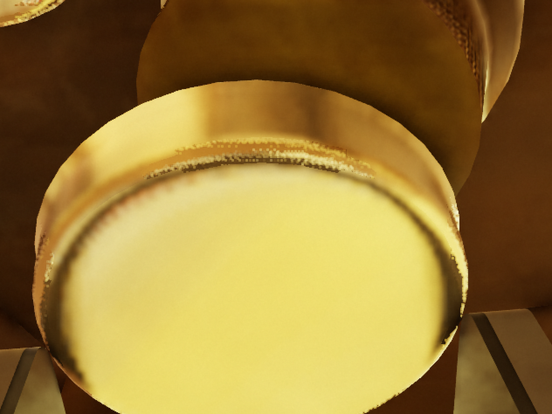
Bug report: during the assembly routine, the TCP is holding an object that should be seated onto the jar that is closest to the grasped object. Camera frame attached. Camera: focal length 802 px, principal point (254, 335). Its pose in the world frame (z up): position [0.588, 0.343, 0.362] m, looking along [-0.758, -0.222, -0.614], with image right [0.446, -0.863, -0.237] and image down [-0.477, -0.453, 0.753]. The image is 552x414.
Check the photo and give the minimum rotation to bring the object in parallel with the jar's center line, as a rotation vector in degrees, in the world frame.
[-14, -9, 0]

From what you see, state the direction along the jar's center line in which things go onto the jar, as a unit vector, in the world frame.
[0.00, 0.00, -1.00]

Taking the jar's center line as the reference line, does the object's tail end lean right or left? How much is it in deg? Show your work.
Leading end at (248, 261)
10 mm back along its center line: (252, 322)
If it were straight, that would be at (228, 321)
The difference has a component of 23.3 px right
At about 8.65 px/mm, that's 23.3 / 8.65 = 2.7 mm
Its tail end leans asin(2.7 / 10) = 16° that way, so its leading end points left
Final answer: Right, 16°

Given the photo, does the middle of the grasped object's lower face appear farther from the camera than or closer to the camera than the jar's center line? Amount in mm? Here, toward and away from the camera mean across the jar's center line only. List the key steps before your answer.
Leading end at (248, 261), jar at (302, 127)
Gap along the axis ≈ 14.7 mm
Pushed straight on, it lands at (275, 185)
Its miss has a component of 63.5 px farther from the camera
Scale that way ≈ 6.1 px/mm
Offset = 63.5 / 6.1 = 10.4 mm
Final answer: Farther, 10.4 mm

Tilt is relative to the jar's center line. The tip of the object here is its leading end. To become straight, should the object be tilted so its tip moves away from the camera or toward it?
It should be tilted so its tip moves toward the camera.

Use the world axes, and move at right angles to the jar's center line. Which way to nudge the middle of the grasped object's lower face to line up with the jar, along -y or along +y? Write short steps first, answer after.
Move right ≈ 0.8 mm, along [0.24, -0.97, 0.00]
Move farther from the camera ≈ -10.4 mm, along [-0.97, -0.24, 0.00]
y: 0.8 × -0.97 + -10.4 × -0.24 = 1.7 mm
Final answer: +y
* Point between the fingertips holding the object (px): (259, 413)
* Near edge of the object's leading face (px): (303, 79)
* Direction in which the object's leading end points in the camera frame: [-0.05, -0.76, 0.65]
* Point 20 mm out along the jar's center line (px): (265, 236)
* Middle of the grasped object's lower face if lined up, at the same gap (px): (275, 204)
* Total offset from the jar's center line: 10.5 mm
